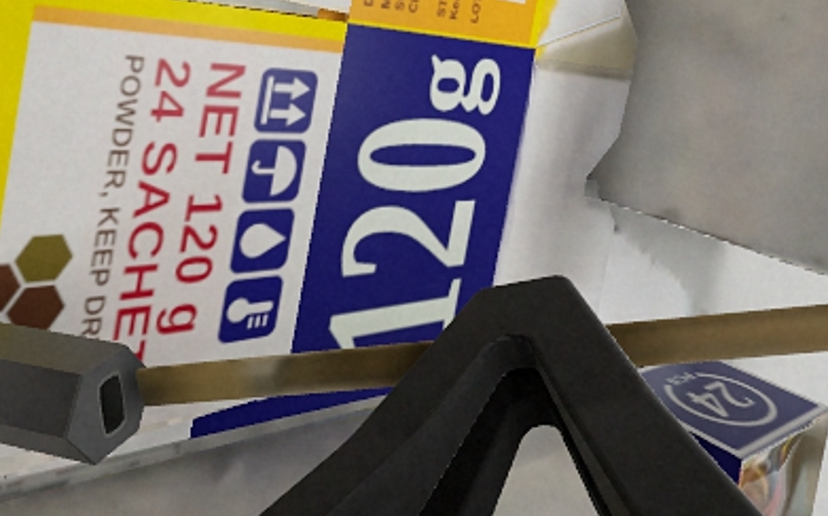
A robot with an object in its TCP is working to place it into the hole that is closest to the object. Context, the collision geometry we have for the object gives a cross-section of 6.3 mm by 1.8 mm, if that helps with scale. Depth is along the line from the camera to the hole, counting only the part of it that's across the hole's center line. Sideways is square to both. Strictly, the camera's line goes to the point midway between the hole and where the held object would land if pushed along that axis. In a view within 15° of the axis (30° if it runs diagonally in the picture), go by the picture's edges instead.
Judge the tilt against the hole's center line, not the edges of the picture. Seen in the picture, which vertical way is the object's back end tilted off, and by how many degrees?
Up, 12°
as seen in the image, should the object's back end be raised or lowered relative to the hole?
it should be lowered.
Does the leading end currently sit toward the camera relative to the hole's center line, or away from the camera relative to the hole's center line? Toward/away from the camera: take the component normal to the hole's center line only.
Away
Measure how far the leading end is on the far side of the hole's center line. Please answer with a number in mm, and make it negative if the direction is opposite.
2.9
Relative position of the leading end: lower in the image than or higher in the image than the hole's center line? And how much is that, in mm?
Higher, 3.2 mm
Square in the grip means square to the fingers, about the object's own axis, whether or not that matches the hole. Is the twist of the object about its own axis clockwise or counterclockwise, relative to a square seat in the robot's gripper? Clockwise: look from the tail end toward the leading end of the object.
Clockwise
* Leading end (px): x=143, y=387
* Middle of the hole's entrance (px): x=112, y=404
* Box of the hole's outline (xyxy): [99, 375, 124, 433]
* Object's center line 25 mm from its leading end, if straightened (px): x=278, y=413
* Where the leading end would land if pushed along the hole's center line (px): x=131, y=385
